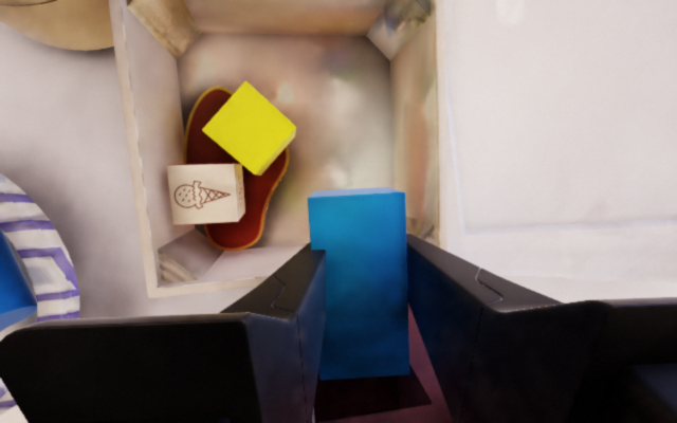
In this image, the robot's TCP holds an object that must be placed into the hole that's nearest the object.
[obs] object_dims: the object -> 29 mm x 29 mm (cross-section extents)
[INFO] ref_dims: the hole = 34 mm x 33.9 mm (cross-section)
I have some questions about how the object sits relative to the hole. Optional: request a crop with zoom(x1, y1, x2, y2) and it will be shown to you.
zoom(190, 73, 540, 423)
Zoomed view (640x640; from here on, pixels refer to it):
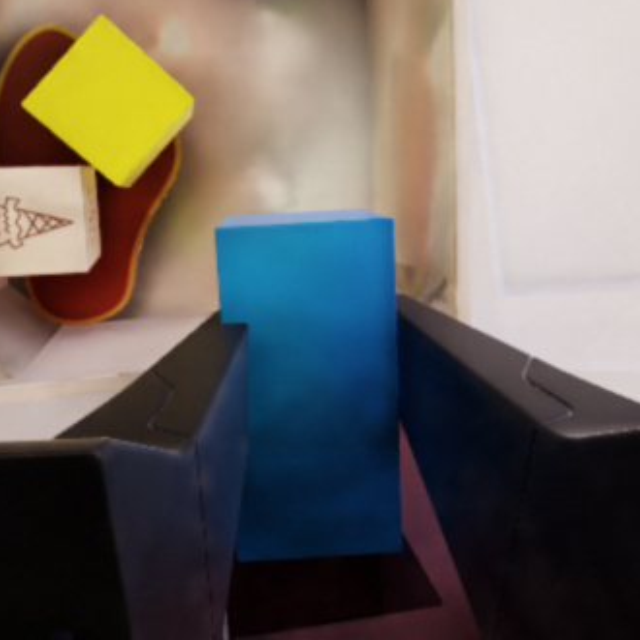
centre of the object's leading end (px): [312, 509]
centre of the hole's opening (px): [314, 549]
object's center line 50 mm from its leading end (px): [300, 263]
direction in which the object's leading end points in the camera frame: [0.05, 0.99, 0.13]
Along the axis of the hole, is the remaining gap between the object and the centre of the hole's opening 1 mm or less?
yes
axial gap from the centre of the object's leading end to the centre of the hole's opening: 0.6 mm
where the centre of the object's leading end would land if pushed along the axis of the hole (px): [312, 512]
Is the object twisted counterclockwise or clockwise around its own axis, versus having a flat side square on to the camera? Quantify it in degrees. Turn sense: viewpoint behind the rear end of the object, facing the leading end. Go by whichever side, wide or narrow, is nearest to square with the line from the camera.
counterclockwise, 3.7°
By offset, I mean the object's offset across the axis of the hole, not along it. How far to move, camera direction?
11.4 mm toward the camera.
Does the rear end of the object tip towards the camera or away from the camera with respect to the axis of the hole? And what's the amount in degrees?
towards, 0.5°
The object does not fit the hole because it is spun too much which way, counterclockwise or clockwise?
clockwise
